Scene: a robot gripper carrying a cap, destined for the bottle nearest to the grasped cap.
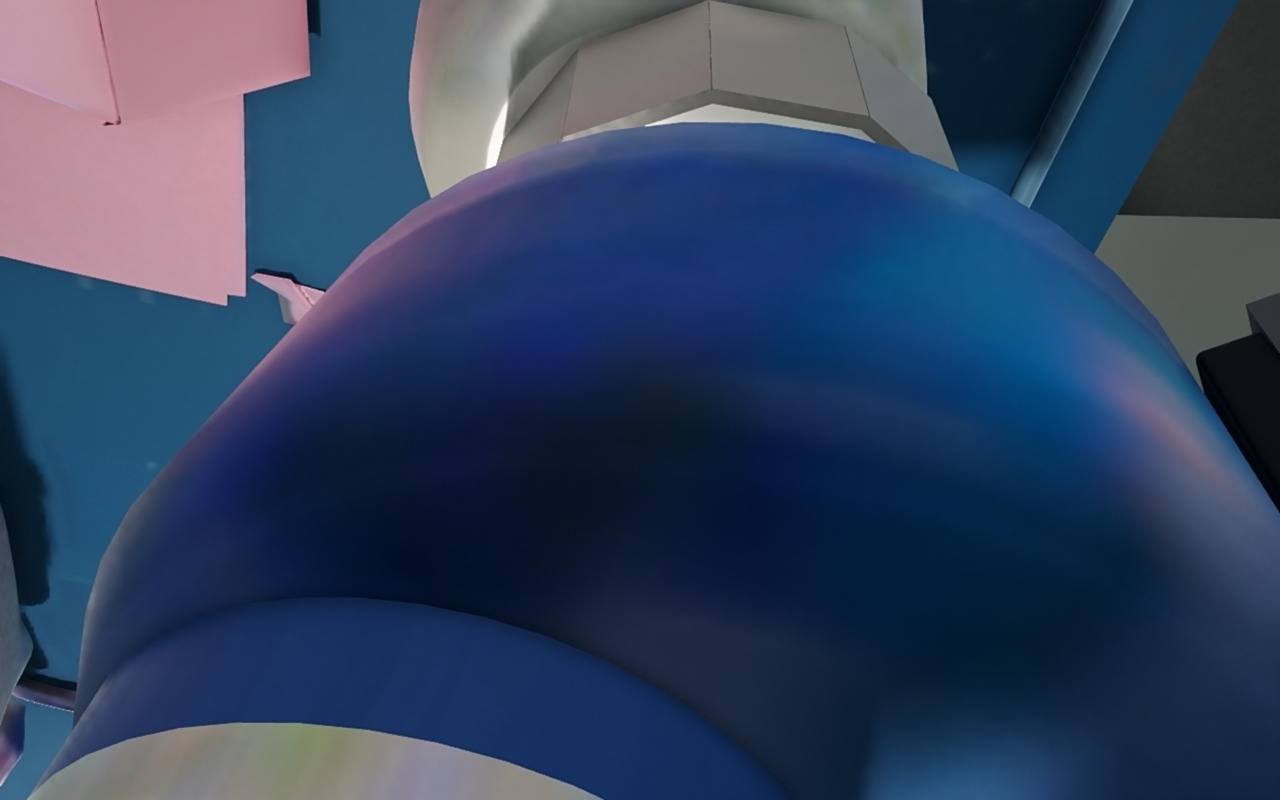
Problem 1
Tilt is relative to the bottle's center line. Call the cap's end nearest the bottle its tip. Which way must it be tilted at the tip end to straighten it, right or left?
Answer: left
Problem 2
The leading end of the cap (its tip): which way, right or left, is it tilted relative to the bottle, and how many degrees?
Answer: Right, 5°
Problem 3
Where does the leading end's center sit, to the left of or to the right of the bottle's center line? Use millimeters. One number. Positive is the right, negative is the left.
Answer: -1.0
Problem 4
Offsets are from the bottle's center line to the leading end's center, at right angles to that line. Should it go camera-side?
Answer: No.
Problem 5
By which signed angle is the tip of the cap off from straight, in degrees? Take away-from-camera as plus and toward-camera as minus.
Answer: +9°
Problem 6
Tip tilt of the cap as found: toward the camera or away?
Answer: As found, the tip is tilted 9° away from the camera.
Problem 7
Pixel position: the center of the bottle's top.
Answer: (723, 335)
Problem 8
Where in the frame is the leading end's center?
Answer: (718, 574)
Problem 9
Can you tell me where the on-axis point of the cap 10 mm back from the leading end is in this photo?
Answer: (704, 695)
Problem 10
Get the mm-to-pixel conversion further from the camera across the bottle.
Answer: 7.6
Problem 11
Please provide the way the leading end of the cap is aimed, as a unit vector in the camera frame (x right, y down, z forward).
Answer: [0.14, -0.55, 0.82]
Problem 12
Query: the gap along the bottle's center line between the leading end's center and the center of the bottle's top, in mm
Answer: 41.6 mm
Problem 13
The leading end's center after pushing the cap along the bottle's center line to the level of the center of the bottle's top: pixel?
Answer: (710, 226)
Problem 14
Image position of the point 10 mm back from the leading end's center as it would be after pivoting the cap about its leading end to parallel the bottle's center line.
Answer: (720, 711)
